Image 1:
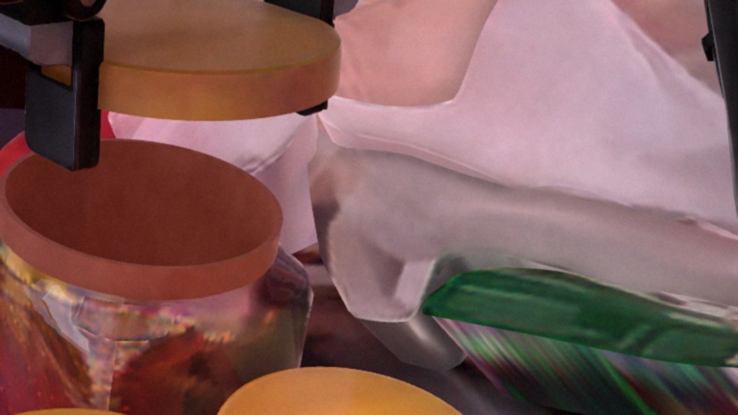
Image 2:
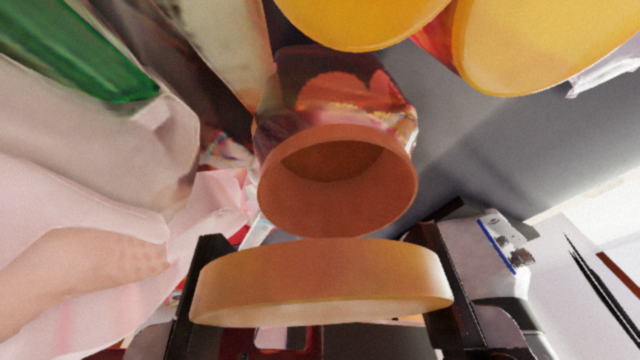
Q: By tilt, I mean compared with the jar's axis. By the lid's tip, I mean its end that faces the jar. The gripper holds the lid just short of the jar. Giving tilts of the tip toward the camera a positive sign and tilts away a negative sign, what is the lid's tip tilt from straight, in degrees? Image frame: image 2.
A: +7.1°

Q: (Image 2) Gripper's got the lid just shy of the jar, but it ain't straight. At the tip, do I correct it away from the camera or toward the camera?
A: Away

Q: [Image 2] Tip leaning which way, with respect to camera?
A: Toward the camera.

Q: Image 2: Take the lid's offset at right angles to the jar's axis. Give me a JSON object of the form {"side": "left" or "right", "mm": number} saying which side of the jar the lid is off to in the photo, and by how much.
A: {"side": "left", "mm": 9}

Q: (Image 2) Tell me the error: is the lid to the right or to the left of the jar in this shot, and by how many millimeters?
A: To the left, 9 millimeters

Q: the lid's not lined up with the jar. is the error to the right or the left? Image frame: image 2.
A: to the left
